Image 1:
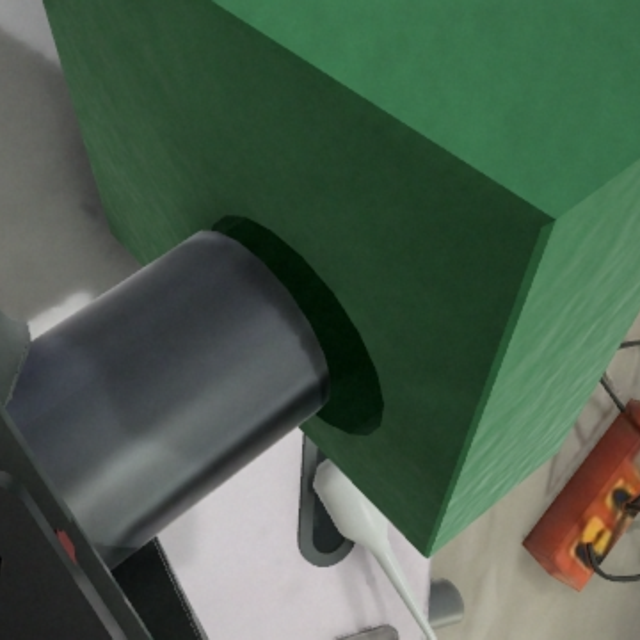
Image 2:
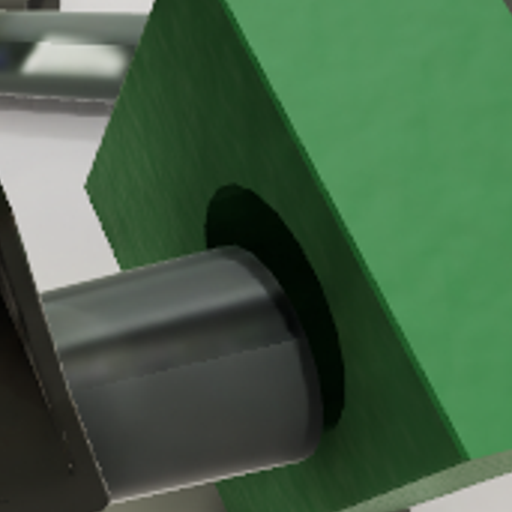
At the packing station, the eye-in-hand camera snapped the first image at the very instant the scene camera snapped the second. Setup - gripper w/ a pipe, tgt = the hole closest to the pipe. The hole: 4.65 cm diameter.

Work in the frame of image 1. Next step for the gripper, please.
Tilt the pipe's rear end 2 deg away from the camera, pivoting on its leading end. Shift the pipe 4.4 mm down in the image and 8.9 mm towards the camera. Then guide it straight in.
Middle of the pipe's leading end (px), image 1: [254, 322]
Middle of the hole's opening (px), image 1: [288, 327]
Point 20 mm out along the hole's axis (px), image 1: [200, 389]
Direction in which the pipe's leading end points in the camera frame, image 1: [0.80, -0.54, 0.26]
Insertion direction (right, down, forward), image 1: [0.81, -0.54, 0.22]
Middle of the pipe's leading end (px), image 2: [259, 351]
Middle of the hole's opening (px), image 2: [268, 308]
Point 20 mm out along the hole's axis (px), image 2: [155, 340]
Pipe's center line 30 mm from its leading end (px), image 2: [94, 391]
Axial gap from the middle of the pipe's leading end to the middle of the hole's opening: 1.6 mm
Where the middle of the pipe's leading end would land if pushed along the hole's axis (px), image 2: [268, 349]
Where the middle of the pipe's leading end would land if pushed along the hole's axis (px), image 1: [260, 317]
